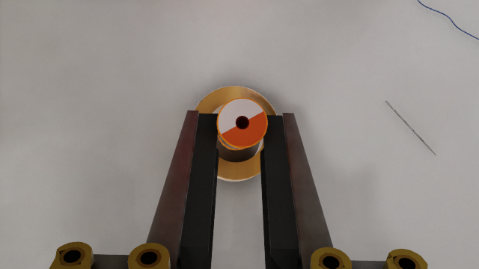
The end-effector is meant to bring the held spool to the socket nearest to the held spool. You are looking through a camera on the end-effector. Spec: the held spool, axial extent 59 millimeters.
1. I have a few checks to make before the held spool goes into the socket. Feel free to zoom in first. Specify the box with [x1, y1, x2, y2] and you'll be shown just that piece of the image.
[180, 90, 280, 190]
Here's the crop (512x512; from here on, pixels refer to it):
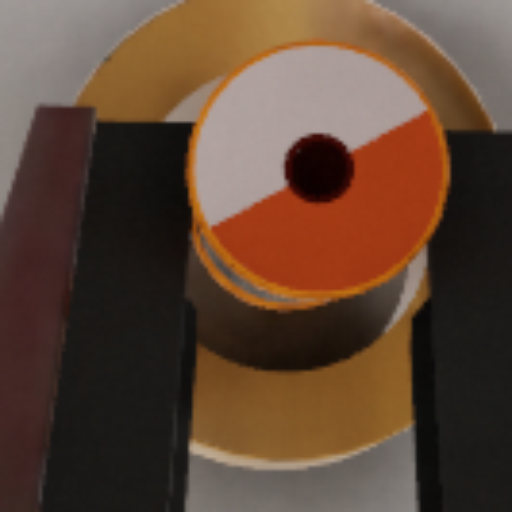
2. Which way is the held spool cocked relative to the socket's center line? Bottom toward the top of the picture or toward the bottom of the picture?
Up
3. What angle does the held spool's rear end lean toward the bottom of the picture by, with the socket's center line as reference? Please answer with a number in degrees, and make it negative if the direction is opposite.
4
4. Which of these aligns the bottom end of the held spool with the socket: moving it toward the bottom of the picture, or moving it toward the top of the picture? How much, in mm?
0.0 mm
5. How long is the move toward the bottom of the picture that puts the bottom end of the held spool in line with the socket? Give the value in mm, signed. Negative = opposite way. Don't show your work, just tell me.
0.0
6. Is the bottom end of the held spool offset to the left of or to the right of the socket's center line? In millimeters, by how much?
0.3 mm right
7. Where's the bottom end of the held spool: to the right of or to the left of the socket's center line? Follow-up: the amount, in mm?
0.3 mm right
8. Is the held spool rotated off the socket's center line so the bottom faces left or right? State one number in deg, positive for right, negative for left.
1
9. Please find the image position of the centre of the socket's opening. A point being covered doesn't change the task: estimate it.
(281, 218)
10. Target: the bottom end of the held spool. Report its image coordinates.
(286, 213)
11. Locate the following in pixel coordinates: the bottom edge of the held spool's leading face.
(286, 310)
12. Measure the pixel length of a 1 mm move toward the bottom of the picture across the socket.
10.7
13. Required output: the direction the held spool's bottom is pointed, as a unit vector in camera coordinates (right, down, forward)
[-0.04, 0.05, 1.00]
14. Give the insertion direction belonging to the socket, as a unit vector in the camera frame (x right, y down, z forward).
[-0.06, 0.12, 0.99]
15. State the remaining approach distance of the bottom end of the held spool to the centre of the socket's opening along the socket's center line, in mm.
Hard to tell when looking along the axis: about 0 to 16 mm. A look from the side would help.
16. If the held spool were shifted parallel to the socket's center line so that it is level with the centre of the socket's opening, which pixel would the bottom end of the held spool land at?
(284, 218)
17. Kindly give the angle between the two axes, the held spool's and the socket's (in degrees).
4
